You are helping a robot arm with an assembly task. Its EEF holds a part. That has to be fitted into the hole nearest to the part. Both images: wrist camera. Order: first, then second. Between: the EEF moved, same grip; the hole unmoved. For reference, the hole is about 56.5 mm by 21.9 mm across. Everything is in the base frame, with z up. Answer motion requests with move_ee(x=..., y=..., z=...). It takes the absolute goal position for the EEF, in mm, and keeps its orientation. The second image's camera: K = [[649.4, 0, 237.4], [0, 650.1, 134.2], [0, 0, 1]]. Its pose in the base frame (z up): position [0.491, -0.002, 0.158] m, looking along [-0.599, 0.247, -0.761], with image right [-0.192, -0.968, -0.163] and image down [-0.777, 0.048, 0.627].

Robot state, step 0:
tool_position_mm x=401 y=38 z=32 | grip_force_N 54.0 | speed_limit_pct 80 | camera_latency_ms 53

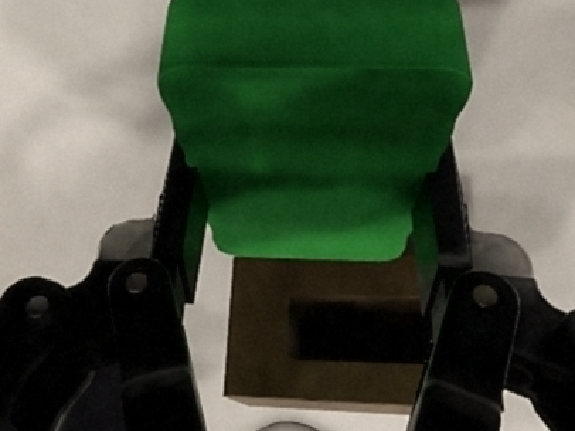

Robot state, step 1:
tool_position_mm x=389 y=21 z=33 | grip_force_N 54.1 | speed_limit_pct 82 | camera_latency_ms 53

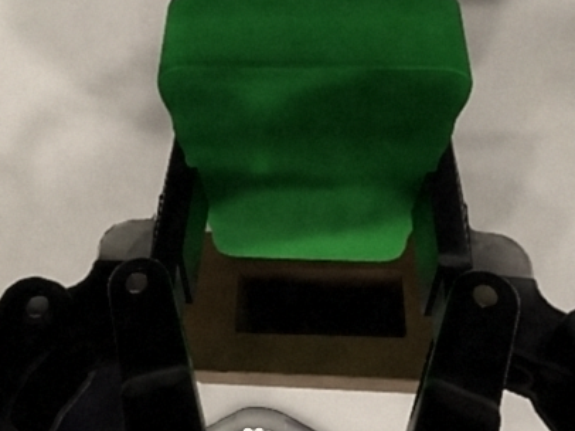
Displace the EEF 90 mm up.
move_ee(x=389, y=21, z=123)
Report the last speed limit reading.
82%
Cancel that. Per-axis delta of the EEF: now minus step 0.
x=-12 y=-17 z=1
